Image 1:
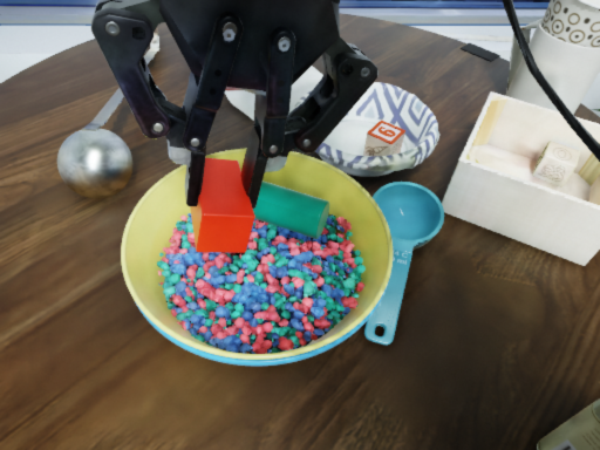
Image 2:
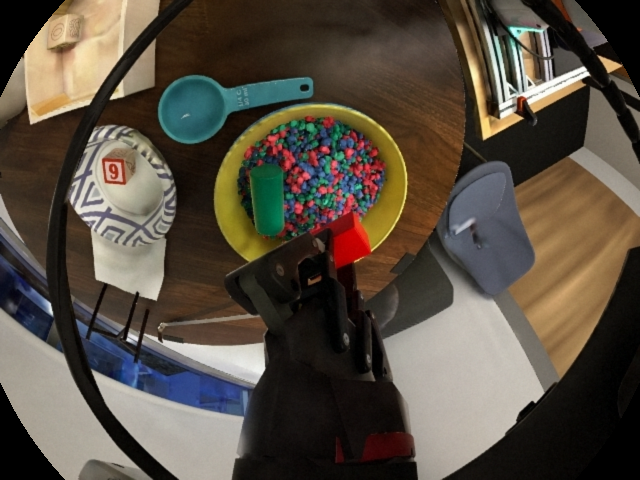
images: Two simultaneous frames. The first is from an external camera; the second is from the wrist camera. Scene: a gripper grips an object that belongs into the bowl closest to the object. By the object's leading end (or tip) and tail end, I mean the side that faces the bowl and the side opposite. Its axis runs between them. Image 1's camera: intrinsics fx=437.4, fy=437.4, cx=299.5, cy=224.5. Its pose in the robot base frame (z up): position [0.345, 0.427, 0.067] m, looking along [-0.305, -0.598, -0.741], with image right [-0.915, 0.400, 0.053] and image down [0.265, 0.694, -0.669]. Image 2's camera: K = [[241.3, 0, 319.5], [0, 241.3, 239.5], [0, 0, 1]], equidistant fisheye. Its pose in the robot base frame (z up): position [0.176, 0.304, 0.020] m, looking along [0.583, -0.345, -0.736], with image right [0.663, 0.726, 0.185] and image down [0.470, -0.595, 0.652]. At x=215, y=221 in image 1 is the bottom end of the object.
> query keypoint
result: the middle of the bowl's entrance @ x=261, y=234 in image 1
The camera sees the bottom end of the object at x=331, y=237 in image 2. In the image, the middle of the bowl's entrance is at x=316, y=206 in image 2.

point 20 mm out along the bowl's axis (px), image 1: x=261, y=213
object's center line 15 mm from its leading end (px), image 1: x=218, y=202
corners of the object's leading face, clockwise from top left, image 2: x=295, y=240, x=352, y=209, x=368, y=234, x=313, y=261
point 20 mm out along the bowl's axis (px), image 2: x=320, y=219
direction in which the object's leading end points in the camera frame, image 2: [0.05, -0.56, 0.83]
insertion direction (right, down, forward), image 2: [-0.18, -0.65, 0.74]
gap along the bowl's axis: 13.6 mm
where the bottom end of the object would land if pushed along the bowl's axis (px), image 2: x=328, y=228
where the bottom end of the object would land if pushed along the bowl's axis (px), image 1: x=217, y=235
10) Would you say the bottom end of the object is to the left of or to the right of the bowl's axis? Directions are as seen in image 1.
left
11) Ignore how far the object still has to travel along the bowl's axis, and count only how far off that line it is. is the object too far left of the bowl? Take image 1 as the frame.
yes
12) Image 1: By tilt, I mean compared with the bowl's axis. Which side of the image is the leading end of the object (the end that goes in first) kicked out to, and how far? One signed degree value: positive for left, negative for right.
13°
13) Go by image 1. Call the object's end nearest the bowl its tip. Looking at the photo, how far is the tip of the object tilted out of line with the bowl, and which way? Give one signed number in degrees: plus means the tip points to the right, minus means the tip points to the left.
-13°
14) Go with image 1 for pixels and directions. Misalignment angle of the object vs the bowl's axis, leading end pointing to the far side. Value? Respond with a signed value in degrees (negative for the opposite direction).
-9
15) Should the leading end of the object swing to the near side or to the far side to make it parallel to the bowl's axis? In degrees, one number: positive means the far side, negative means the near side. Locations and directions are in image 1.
9
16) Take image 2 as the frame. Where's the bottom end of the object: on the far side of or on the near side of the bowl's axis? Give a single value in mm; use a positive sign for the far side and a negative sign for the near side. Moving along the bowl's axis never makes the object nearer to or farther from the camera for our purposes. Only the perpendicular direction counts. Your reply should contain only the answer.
28.6
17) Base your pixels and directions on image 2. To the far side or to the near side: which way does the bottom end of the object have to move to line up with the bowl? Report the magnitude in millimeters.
28.6 mm to the near side
